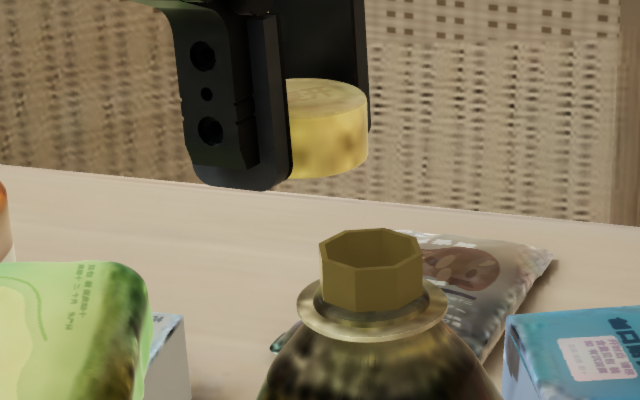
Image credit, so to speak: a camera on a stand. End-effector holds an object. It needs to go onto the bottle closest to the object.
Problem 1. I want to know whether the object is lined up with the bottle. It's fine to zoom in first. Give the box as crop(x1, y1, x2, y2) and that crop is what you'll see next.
crop(150, 30, 500, 380)
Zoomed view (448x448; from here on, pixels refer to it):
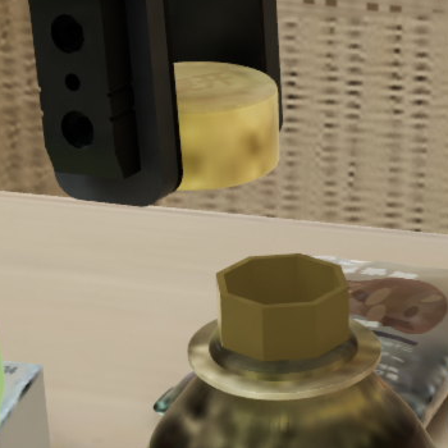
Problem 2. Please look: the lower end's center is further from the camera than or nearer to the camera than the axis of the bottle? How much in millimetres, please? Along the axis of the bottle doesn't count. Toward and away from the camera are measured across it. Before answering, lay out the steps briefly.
Lower end at (194, 162), bottle at (281, 279)
Gap along the axis ≈ 22.8 mm
Pushed straight on, it lands at (199, 279)
Its miss has a component of 2.3 px further from the camera
Scale that way ≈ 2.25 px/mm
Offset = 2.3 / 2.25 = 1.0 mm
=> further, 1.0 mm
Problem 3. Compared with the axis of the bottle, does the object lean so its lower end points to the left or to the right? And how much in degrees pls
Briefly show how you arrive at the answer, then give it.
Lower end at (194, 162)
10 mm back along its center line: (194, 108)
If it were straight, that would be at (192, 108)
The difference has a component of 1.8 px to the right
At about 5.71 px/mm, that's 1.8 / 5.71 = 0.3 mm
Its top leans asin(0.3 / 10) = 2° that way, so its lower end points to the left
=> left, 2°
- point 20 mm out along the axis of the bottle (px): (279, 176)
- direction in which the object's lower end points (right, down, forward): [0.00, 0.93, 0.37]
